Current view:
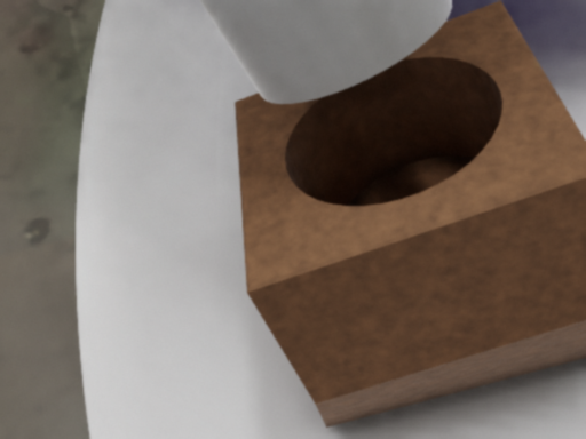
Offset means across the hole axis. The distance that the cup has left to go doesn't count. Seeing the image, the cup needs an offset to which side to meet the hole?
The right
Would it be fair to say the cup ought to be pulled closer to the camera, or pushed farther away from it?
pulled
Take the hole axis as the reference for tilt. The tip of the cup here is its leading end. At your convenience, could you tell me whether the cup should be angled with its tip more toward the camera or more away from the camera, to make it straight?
Away
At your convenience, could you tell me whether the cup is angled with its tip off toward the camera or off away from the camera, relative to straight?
Toward
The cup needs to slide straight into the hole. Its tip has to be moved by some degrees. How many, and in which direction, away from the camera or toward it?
11.4 degrees, away from the camera.
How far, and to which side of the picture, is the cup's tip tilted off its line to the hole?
4.3° to the right
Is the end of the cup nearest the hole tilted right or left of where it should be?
right
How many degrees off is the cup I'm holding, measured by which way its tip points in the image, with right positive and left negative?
4.3°
